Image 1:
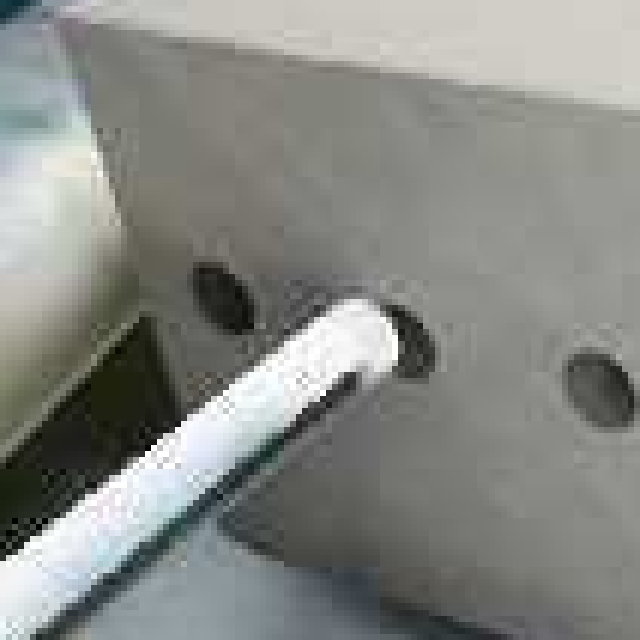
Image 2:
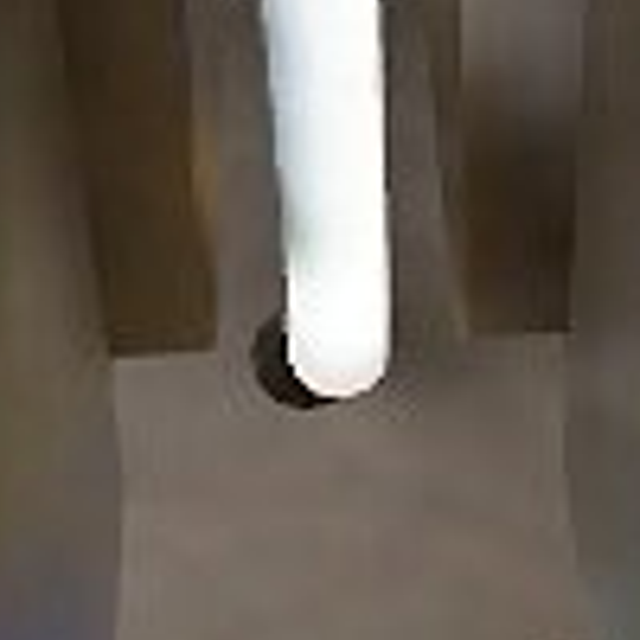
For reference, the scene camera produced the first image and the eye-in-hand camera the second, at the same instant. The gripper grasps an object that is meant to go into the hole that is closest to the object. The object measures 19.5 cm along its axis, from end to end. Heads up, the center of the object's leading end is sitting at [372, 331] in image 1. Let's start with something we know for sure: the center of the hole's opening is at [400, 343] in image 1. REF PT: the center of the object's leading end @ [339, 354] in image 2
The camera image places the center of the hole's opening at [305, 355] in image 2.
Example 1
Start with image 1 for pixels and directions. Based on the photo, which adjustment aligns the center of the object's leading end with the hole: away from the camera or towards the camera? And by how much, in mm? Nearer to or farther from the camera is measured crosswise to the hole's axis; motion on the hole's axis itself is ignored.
Towards, 1.4 mm
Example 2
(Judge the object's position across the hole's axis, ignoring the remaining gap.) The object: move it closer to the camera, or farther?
Closer
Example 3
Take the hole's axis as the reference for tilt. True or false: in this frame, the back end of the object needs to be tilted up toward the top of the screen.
True
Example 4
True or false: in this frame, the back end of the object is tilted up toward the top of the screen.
False
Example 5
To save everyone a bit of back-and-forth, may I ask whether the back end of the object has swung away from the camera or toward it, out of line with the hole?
Away
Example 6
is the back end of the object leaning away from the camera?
yes
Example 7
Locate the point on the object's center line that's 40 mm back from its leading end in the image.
[78, 570]
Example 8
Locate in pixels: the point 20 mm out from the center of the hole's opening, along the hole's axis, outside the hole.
[266, 436]
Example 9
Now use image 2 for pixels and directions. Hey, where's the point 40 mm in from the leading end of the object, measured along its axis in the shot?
[319, 25]
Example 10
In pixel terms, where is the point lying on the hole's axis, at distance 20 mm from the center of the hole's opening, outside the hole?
[299, 224]
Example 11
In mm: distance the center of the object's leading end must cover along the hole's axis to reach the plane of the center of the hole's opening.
1.0 mm
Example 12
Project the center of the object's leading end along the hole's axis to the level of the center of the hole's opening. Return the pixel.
[339, 360]
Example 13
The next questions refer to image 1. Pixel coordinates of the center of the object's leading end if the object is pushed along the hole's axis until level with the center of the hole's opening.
[378, 327]
